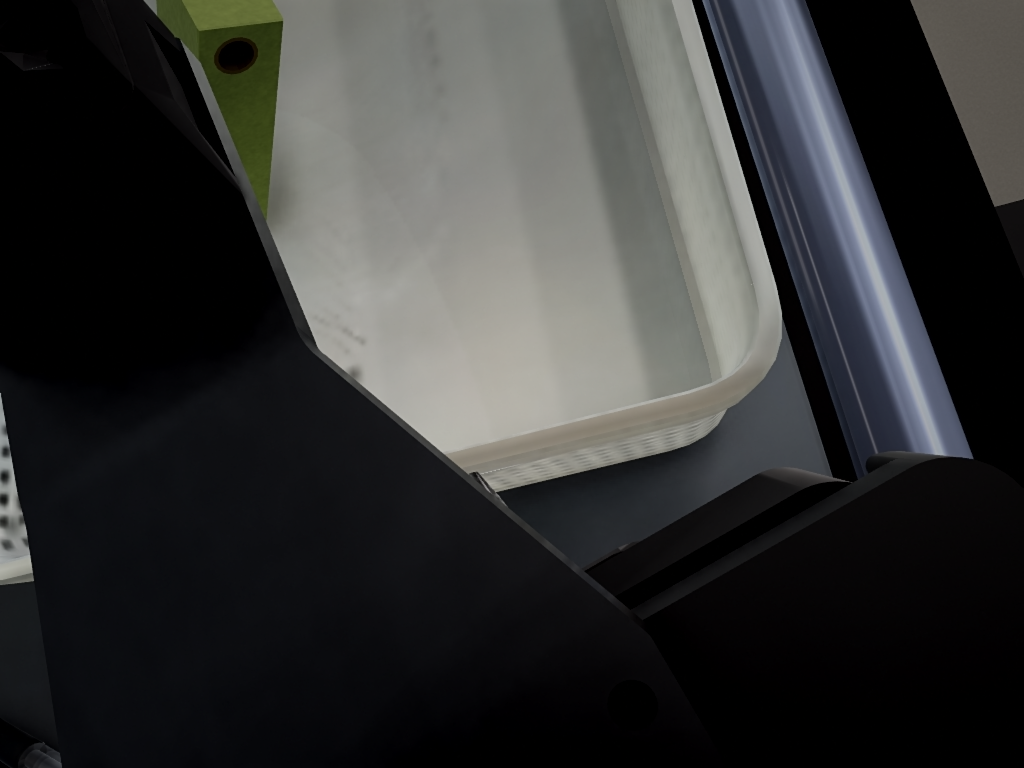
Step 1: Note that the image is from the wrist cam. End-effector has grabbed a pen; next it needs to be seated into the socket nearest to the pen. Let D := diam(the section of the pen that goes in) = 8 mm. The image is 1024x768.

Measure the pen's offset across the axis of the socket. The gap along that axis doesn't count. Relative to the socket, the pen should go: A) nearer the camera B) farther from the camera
A

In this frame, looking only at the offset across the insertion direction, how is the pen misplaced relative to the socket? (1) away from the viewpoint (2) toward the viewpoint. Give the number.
1

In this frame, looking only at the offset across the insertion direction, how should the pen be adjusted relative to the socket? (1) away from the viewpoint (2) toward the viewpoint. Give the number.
2
